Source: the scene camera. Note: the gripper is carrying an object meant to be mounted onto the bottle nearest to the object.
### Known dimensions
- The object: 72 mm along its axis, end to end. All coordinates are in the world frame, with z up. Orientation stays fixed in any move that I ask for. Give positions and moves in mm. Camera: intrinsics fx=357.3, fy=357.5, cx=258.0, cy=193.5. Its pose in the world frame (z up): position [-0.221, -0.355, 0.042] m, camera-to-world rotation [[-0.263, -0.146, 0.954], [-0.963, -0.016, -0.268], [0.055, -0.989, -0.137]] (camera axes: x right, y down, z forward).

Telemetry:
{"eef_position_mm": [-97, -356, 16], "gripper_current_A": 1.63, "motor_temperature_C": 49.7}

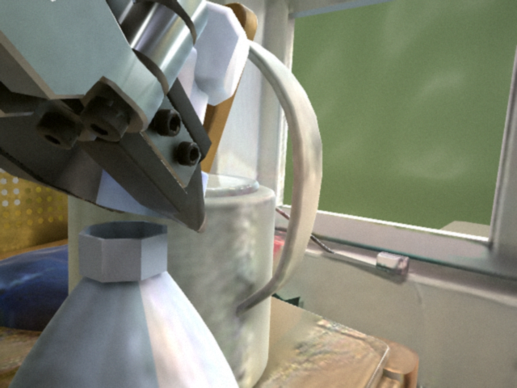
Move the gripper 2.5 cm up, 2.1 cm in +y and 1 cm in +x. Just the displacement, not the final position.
[10, 21, 25]
